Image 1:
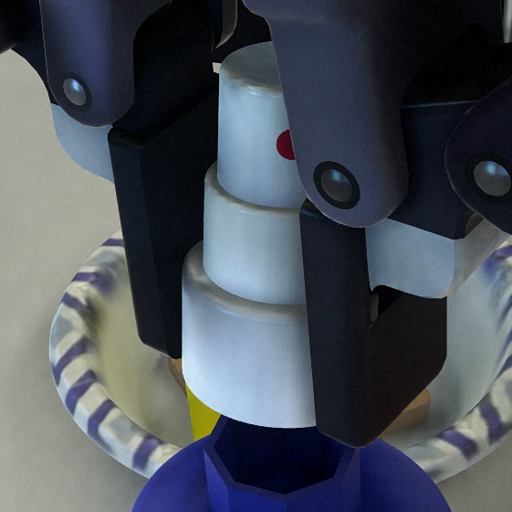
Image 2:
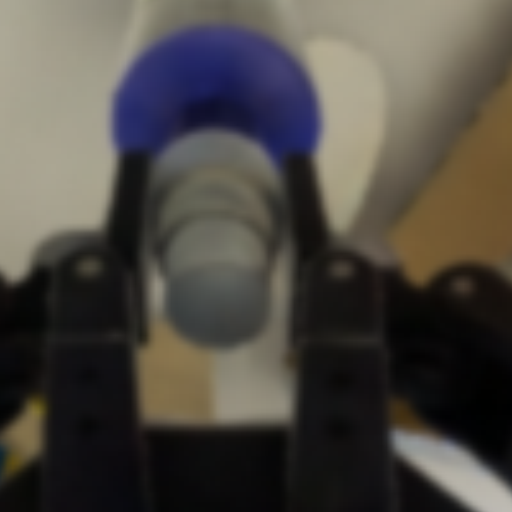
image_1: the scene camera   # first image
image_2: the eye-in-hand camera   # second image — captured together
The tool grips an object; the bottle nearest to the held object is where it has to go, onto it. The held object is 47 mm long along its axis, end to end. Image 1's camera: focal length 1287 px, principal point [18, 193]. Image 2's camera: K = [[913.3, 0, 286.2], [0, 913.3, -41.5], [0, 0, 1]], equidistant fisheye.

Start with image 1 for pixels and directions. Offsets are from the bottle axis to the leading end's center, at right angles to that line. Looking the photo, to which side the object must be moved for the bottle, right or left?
Left
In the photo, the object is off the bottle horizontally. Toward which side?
The right side
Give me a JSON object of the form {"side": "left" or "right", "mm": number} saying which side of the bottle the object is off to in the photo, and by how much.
{"side": "right", "mm": 0.8}
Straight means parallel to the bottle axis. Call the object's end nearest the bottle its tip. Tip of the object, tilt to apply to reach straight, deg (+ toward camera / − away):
-8°
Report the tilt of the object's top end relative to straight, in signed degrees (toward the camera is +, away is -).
-8°
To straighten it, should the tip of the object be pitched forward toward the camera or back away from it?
The tip should be pitched back away from the camera.
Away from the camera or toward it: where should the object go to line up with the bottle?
Toward it
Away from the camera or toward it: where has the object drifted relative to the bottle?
Away from it
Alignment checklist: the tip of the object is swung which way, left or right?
left
